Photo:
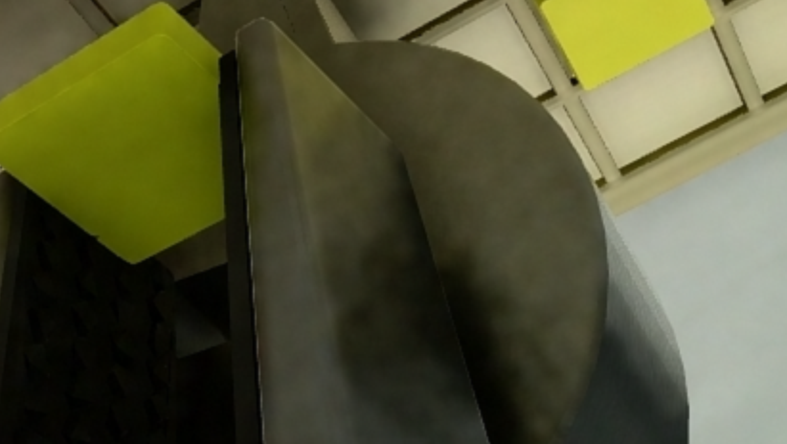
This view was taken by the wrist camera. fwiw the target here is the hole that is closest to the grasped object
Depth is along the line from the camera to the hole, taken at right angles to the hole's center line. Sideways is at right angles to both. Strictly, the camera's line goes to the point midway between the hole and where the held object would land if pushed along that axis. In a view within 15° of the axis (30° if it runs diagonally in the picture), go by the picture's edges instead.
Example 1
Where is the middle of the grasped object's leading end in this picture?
(219,203)

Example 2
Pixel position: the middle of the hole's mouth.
(288,279)

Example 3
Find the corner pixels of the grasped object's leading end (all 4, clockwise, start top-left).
(132,231), (311,136), (316,172), (131,267)

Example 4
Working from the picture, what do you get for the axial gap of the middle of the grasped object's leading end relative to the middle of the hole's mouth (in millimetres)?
15.8 mm

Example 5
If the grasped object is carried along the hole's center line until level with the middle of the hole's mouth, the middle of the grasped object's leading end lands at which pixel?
(284,277)

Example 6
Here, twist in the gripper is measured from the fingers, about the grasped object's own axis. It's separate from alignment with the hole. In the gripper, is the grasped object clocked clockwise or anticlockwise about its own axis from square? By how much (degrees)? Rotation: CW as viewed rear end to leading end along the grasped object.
0 degrees

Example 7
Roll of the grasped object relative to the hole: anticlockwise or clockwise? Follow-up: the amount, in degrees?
clockwise, 1 degree

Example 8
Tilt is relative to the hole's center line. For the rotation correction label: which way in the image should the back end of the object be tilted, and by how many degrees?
Right, 7°

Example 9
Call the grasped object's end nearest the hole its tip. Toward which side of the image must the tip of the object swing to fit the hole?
Left

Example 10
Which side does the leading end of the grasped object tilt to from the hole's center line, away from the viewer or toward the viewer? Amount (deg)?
toward, 6 degrees

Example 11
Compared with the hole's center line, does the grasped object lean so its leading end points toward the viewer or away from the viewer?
toward

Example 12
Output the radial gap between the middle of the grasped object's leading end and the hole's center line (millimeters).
0.5 mm
